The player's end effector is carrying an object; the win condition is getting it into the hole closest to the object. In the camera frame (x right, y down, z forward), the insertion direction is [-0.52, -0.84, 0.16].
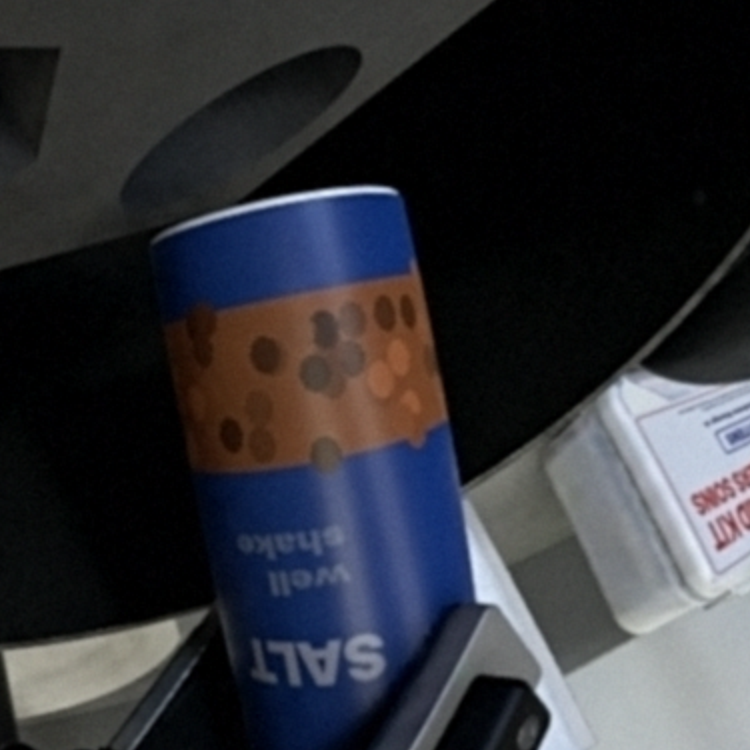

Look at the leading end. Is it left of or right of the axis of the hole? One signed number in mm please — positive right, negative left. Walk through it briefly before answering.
Leading end at (274, 219), hole at (243, 133)
Gap along the axis ≈ 14.7 mm
Pushed straight in, it lands at (224, 139)
Its miss has a component of 20.2 px left
Scale that way ≈ 6.47 px/mm
Offset = 20.2 / 6.47 = 3.1 mm
Answer: -3.1
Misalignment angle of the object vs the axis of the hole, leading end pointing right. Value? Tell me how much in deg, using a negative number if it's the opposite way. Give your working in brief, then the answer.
Leading end at (274, 219)
50 mm back along its center line: (338, 546)
If it were straight, that would be at (449, 503)
The difference has a component of 116.6 px left
At about 6.72 px/mm, that's 116.6 / 6.72 = 17.4 mm
Its rear end leans asin(17.4 / 50) = 20° that way, so its leading end points right
Answer: 20
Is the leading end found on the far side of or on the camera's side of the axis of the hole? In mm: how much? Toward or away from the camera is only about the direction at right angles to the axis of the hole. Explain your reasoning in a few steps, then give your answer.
Leading end at (274, 219), hole at (243, 133)
Gap along the axis ≈ 14.7 mm
Pushed straight in, it lands at (224, 139)
Its miss has a component of 5.1 px towards the camera
Scale that way ≈ 1.7 px/mm
Offset = 5.1 / 1.7 = 3.0 mm
Answer: 3.0 mm to the camera's side
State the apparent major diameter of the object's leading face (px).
259
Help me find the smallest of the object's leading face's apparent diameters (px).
39
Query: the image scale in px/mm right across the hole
6.4
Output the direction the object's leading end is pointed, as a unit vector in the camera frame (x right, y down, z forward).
[-0.19, -0.97, 0.14]
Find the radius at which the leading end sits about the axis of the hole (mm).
4.3
